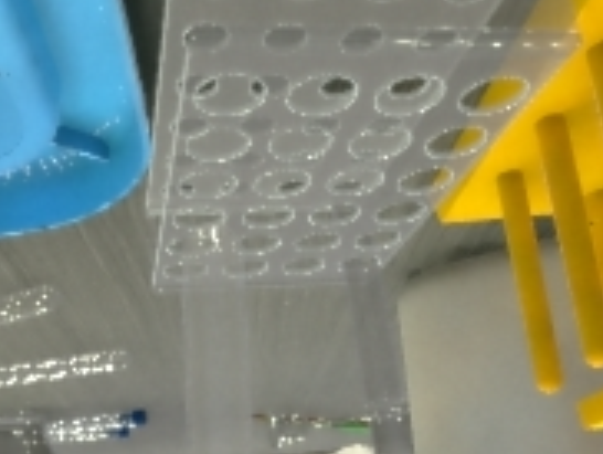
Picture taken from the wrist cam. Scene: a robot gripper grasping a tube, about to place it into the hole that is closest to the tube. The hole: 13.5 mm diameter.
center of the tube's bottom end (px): [211, 222]
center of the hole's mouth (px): [230, 96]
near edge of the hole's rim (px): [228, 76]
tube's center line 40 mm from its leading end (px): [219, 437]
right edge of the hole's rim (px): [265, 93]
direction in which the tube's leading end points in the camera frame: [-0.04, -0.99, 0.09]
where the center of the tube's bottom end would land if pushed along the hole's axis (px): [198, 100]
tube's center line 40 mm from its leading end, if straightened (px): [233, 434]
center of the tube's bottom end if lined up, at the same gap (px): [244, 218]
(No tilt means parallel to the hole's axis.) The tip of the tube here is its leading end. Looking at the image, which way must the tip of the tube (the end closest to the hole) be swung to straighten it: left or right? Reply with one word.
left
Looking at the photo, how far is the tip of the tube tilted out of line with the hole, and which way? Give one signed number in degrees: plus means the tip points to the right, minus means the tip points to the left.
4°
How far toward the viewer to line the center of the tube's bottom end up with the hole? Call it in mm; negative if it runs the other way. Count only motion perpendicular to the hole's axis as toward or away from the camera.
0.2
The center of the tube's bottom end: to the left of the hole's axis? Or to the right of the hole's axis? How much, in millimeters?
left, 6.2 mm
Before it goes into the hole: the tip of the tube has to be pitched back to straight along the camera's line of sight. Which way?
Away from the lens
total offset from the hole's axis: 6.2 mm
